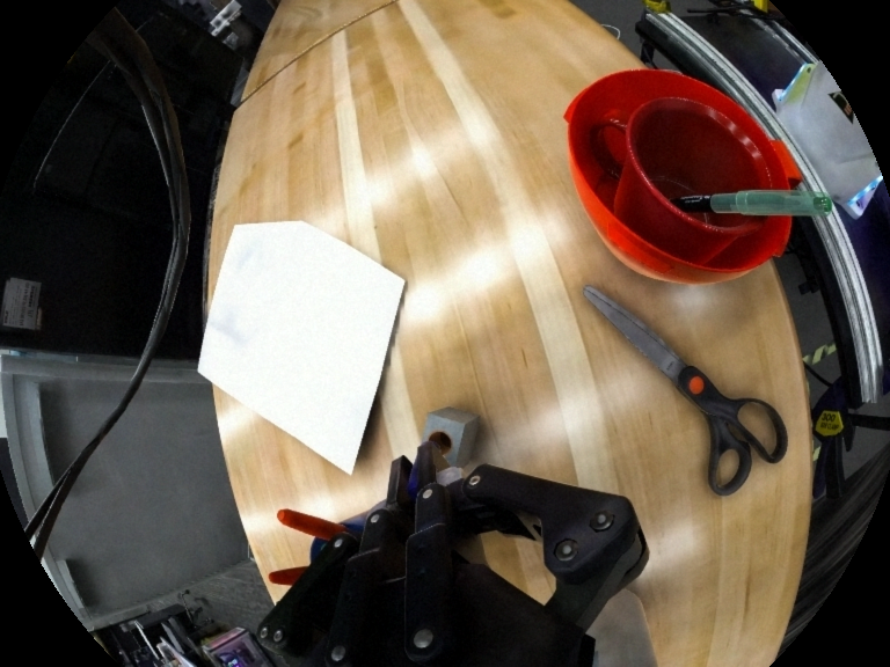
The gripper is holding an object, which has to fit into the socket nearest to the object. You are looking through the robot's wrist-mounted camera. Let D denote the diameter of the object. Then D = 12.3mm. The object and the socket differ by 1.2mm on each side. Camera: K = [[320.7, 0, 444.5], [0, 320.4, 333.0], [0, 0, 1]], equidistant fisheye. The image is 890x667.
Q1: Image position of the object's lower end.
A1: (429, 450)

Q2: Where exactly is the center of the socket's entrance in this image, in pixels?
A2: (439, 443)

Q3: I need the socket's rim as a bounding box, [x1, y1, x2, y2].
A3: [428, 431, 451, 455]

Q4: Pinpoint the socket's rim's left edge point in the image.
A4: (428, 442)

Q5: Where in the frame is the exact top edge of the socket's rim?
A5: (439, 431)

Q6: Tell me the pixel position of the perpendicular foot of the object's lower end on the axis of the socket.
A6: (429, 449)

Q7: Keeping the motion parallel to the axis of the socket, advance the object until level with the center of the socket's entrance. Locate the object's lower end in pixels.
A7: (439, 444)

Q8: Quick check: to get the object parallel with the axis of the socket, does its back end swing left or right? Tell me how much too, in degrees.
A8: Hard to tell from this view: somewhere between 41° left and 8° left. I'd look again from closer, or from another side.

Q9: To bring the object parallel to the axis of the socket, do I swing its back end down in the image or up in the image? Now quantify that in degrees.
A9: Unclear from this view: probably between 22° up and 11° down. A closer look or another angle would help.

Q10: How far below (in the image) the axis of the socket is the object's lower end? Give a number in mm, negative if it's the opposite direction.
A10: 0.6
